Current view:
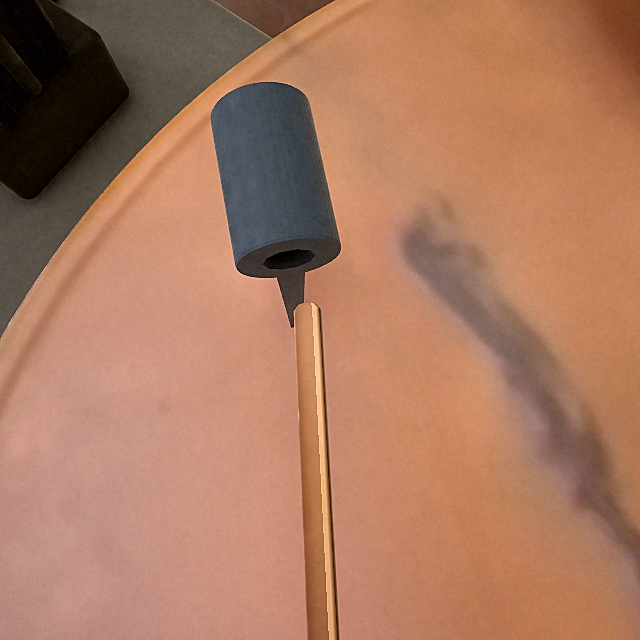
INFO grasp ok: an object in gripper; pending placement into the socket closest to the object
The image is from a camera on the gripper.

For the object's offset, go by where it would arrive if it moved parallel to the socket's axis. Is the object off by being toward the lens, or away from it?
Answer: Away from the lens, 6.9 mm.
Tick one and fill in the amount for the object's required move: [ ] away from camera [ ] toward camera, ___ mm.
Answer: Toward camera, 6.9 mm
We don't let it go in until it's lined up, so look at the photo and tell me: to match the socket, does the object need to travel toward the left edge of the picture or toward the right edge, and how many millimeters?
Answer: Toward the left edge, 1.8 mm
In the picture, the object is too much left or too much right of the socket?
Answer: Too much right
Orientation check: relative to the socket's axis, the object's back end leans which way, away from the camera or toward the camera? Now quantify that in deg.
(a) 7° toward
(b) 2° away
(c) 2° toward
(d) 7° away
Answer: a
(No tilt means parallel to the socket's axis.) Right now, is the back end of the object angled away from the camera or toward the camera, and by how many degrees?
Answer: Toward the camera, 7 degrees
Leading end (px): x=307, y=306
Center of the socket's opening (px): x=289, y=259
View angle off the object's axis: 70°
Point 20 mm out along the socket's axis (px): x=308, y=358
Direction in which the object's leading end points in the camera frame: [-0.05, -0.95, 0.32]
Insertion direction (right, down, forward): [-0.19, -0.96, 0.20]
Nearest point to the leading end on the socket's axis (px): x=297, y=299
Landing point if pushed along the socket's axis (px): x=299, y=268
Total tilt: 10°
